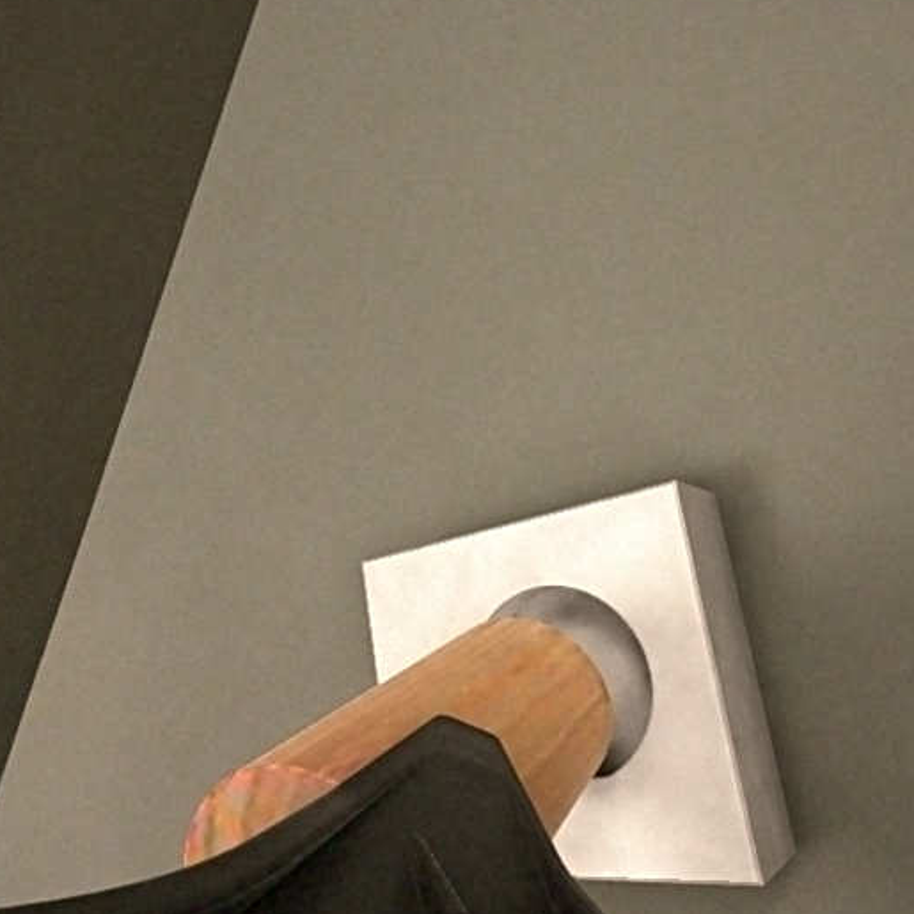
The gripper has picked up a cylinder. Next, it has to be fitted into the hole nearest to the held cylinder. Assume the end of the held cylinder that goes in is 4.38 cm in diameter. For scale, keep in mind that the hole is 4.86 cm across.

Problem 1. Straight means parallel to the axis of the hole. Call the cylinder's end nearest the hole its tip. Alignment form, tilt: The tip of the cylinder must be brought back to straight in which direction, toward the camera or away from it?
The tip must be brought back 6° toward the camera.
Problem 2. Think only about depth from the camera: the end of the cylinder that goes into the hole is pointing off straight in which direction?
Away from the camera
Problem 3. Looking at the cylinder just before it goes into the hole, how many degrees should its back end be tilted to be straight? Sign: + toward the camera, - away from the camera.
-6°
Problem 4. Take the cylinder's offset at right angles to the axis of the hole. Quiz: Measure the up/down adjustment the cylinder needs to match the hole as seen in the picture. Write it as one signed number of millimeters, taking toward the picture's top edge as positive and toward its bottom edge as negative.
+3.7 mm
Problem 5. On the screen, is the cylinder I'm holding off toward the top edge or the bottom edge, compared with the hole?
bottom
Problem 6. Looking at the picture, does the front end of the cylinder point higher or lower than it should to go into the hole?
higher
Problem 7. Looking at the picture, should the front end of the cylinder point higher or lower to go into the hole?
lower
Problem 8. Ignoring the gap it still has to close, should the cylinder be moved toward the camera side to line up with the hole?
Yes
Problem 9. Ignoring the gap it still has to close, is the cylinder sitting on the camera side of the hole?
No
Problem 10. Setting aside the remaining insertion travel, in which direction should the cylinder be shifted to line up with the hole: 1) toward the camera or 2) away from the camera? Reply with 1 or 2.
1
